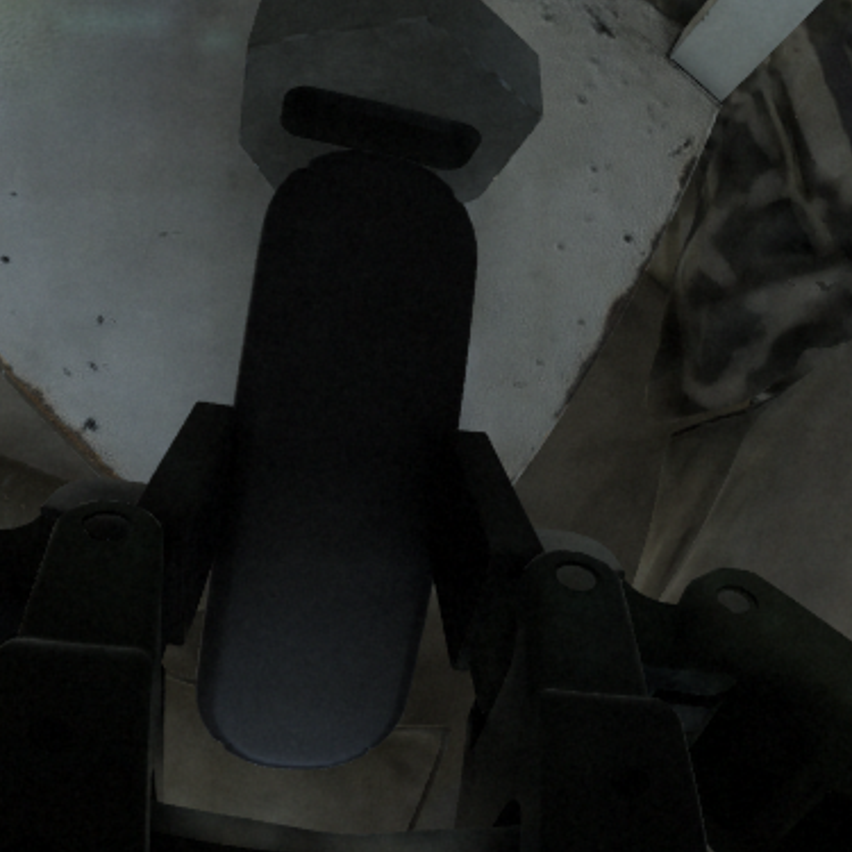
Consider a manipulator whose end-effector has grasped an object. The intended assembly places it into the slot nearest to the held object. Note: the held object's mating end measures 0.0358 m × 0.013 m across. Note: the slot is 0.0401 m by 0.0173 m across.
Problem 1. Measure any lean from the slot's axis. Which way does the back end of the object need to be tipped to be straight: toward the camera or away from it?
The back end needs to be tipped toward the camera.
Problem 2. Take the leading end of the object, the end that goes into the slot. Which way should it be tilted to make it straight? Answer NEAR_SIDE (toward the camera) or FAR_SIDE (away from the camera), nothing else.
FAR_SIDE
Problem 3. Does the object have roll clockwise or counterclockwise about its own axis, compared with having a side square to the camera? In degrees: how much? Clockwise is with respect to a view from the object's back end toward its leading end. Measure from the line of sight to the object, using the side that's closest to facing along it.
Clockwise, 13.6°
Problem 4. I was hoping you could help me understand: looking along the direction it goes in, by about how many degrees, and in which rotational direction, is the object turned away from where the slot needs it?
3.3° clockwise
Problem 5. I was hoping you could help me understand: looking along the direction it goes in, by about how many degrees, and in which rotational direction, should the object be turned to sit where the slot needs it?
3.3° counterclockwise
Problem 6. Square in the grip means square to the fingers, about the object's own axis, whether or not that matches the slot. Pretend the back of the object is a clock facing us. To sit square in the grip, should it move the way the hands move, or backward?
It should move backward, 10.2°.
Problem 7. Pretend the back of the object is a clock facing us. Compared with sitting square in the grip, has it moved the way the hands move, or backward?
It has moved the way the hands move, 10.2°.
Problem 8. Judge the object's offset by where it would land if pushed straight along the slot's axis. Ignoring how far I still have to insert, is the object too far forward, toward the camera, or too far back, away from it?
It's too far forward.
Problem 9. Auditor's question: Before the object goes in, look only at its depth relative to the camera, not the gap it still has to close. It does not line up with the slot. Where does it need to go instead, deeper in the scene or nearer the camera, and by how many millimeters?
Deeper in the scene, 6 mm
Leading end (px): (379, 159)
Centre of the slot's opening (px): (380, 130)
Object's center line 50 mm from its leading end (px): (342, 439)
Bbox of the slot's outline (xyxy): [277, 81, 489, 174]
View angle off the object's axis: 68.7°
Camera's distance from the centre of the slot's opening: 12.7 cm
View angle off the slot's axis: 53.3°
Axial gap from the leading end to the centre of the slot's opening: 11 mm
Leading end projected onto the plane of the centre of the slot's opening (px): (385, 110)
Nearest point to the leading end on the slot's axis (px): (374, 177)
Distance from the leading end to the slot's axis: 6 mm
